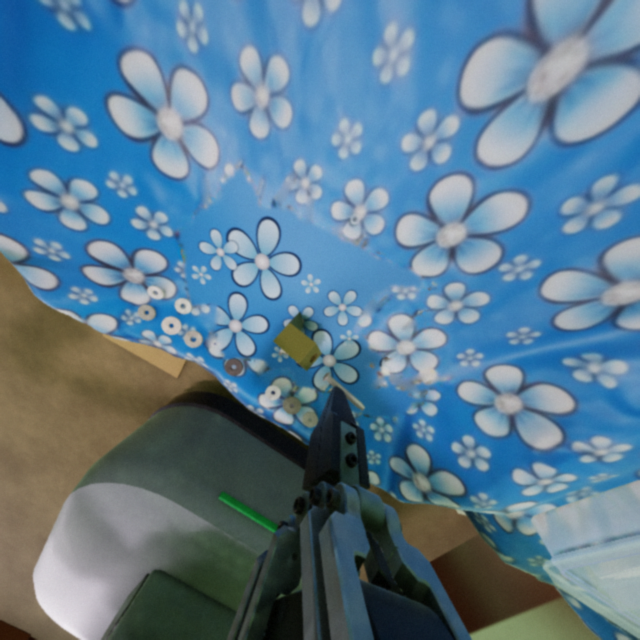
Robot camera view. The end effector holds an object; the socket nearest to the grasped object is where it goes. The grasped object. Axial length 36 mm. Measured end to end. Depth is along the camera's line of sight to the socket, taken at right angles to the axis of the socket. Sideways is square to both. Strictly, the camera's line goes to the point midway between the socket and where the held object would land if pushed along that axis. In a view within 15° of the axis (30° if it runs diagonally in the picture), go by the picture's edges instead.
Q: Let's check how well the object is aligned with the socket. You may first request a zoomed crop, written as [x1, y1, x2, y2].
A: [270, 330, 370, 430]
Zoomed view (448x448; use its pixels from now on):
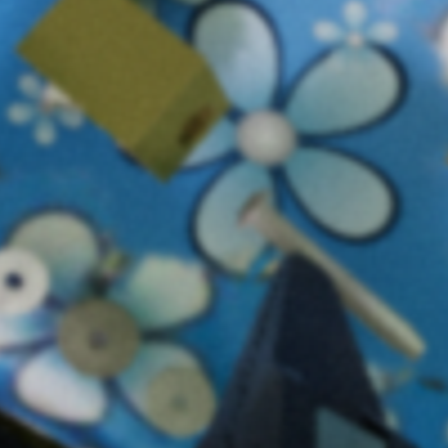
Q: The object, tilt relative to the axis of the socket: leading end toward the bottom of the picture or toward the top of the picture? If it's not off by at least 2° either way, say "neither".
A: neither
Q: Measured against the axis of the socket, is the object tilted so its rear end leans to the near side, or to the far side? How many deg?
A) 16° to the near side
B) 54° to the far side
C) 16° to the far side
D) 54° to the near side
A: C
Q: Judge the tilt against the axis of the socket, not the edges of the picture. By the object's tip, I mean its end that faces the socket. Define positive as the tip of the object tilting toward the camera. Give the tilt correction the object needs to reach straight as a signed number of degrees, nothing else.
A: -16
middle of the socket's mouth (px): x=196, y=124
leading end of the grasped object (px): x=245, y=202
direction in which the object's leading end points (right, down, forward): [-0.77, -0.62, 0.16]
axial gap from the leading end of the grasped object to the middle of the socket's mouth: 15 mm
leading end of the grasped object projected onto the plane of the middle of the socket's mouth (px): x=181, y=147
